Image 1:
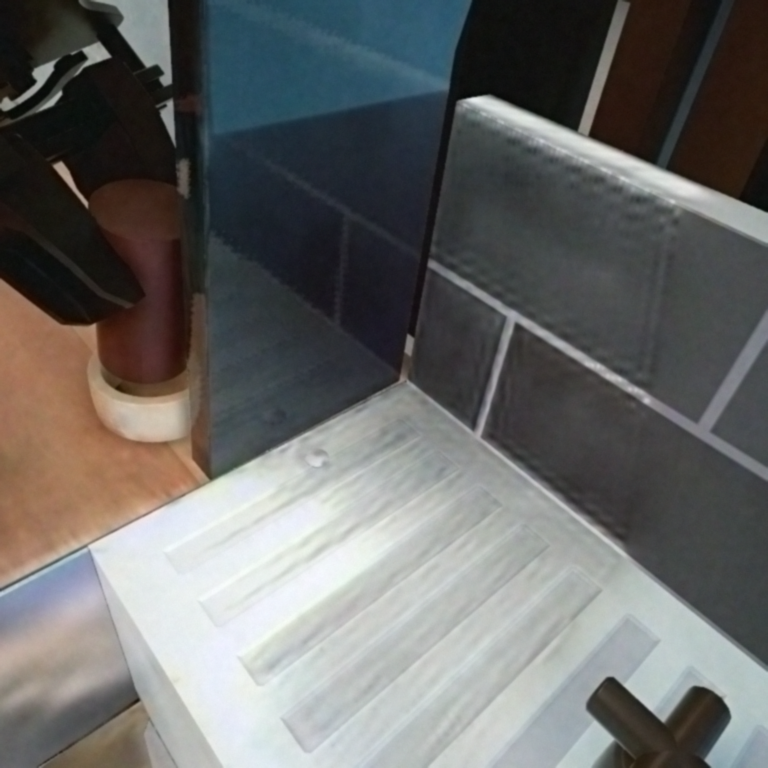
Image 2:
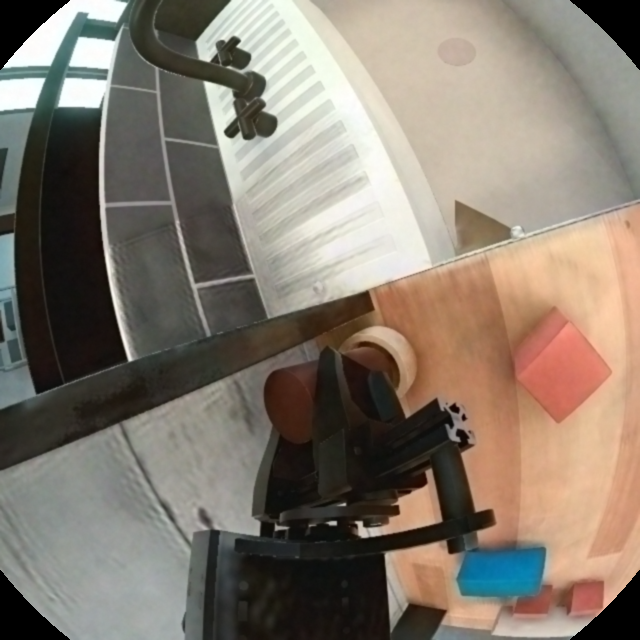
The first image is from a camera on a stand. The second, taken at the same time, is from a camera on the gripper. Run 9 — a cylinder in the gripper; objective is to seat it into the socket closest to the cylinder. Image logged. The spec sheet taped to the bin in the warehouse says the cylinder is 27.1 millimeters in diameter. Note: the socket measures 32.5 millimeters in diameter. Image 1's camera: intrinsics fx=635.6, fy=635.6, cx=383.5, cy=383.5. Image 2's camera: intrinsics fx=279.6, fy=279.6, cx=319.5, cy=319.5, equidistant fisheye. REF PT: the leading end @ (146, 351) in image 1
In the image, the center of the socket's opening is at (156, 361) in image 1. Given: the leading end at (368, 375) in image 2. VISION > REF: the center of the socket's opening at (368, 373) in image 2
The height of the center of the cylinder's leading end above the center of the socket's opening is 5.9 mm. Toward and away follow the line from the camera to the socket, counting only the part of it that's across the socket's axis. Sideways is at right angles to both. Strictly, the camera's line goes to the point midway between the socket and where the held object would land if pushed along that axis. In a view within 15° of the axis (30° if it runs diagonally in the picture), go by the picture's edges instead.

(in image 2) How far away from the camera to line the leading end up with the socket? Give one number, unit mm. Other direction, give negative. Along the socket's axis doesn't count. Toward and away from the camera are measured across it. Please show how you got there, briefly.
Image 2: leading end at (368, 375), socket at (368, 373)
Image 1: leading end at (146, 351), socket at (156, 361)
Let g be the gap along the axis, d the offset away from image 2's camera, and s the offset downward in image 2
s ≈ 0.5 mm
In image 2 it looks 0.8 mm out along the axis: 0.58 g + 0.81 d = 0.8
In image 1 it looks -2.6 mm across the axis (right is positive): 0.66 d - 0.76 s = -2.6
Solving: g = 6.1 mm, d = -3.4 mm
Answer: 3.4
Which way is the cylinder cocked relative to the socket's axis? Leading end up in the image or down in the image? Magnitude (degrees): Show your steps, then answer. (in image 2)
Leading end at (368, 375)
50 mm back along its center line: (288, 407)
If it were straight, that would be at (301, 429)
The difference has a component of 25.9 px up in the image
At about 2.91 px/mm, that's 25.9 / 2.91 = 8.9 mm
Its back end leans asin(8.9 / 50) = 10° that way, so its leading end points down in the image
Answer: 10° down
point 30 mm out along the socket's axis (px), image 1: (143, 279)
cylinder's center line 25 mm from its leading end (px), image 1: (146, 288)
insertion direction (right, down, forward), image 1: [-0.11, 0.75, 0.65]
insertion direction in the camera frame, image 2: [0.58, -0.22, 0.78]
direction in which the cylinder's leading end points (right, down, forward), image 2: [0.67, -0.08, 0.73]
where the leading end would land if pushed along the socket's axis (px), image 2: (373, 370)
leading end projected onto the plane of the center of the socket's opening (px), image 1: (148, 366)
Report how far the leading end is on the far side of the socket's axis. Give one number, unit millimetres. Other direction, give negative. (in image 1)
-2.1
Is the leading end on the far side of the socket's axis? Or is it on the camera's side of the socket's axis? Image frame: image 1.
camera's side
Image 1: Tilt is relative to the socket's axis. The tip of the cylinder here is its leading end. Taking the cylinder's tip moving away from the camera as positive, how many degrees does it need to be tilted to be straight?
-8°
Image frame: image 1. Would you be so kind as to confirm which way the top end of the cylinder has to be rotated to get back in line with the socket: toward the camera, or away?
Away
